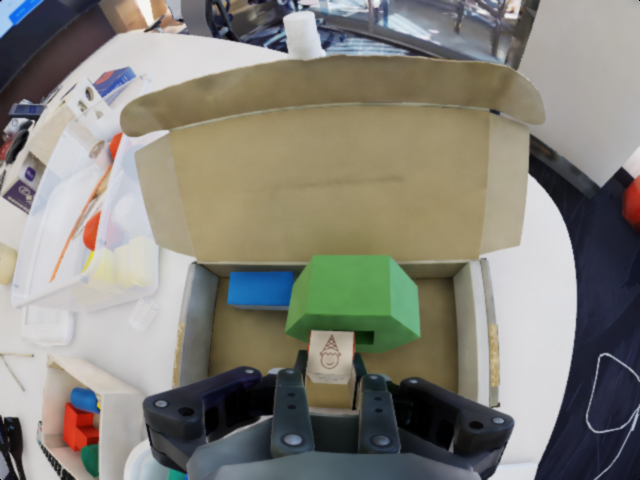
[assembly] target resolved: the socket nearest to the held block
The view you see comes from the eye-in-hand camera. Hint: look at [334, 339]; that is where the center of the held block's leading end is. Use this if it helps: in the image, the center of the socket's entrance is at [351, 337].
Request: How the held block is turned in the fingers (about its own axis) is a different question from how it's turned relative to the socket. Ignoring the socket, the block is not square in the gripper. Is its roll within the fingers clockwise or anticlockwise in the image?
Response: Anticlockwise
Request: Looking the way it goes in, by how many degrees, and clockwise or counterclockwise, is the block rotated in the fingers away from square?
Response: It's rotated 9.0° counterclockwise away from square.
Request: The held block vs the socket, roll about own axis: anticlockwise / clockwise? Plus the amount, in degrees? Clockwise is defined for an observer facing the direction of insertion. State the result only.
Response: clockwise, 1.4°
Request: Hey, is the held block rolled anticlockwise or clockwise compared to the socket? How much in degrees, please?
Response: clockwise, 1.4°
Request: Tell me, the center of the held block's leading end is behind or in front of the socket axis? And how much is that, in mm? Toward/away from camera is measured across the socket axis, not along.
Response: Unclear from this view: somewhere between 5.0 mm in front and 5.0 mm behind. I'd look again from closer, or from another side.
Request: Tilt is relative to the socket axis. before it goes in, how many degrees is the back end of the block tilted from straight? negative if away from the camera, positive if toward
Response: +4.1°
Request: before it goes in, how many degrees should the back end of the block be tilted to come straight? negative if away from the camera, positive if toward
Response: -4.1°
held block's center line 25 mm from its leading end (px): [331, 375]
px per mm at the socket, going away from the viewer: 0.4
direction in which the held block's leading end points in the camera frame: [0.10, -0.75, 0.65]
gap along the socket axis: 2.4 mm
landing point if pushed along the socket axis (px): [334, 335]
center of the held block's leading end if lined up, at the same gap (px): [351, 341]
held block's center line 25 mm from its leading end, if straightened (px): [330, 375]
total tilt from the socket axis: 4.2°
